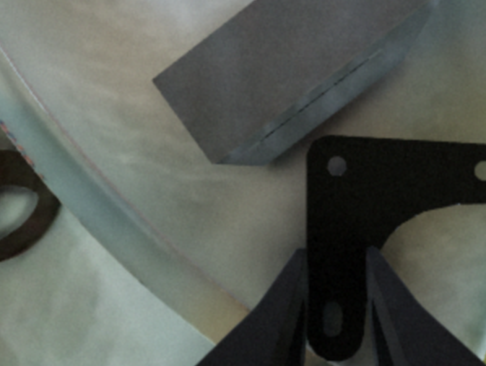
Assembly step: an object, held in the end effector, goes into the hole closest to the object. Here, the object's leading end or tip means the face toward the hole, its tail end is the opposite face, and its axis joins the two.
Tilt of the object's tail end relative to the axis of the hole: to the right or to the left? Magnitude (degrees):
6 degrees right
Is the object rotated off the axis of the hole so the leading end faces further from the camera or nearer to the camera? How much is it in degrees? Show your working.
Leading end at (313, 141)
50 mm back along its center line: (418, 252)
If it were straight, that would be at (406, 264)
The difference has a component of 1.8 px further from the camera
At about 1.06 px/mm, that's 1.8 / 1.06 = 1.7 mm
Its tail end leans asin(1.7 / 50) = 2° that way, so its leading end points nearer to the camera
Answer: 2 degrees nearer
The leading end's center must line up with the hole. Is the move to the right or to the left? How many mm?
8.5 mm right
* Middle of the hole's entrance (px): (314, 100)
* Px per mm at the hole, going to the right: 3.0
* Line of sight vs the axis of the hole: 78 degrees
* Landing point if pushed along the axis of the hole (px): (294, 115)
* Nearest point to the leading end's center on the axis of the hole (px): (333, 125)
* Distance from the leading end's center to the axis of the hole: 8.5 mm
